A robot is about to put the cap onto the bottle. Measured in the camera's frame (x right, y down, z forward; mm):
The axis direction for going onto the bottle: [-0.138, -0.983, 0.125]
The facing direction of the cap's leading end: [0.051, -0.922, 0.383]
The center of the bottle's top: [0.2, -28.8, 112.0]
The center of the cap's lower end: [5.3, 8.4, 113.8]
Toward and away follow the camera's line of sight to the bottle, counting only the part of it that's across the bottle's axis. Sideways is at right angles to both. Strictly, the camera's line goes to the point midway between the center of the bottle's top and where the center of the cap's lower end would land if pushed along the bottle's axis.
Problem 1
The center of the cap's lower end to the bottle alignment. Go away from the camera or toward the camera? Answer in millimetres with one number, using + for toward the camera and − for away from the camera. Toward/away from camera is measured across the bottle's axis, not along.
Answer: 6.4
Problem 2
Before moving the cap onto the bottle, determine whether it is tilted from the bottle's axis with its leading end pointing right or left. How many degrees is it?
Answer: 10° right
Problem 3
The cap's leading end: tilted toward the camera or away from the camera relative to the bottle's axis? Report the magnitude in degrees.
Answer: 16° away
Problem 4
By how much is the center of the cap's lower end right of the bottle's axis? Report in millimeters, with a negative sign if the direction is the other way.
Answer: -0.4
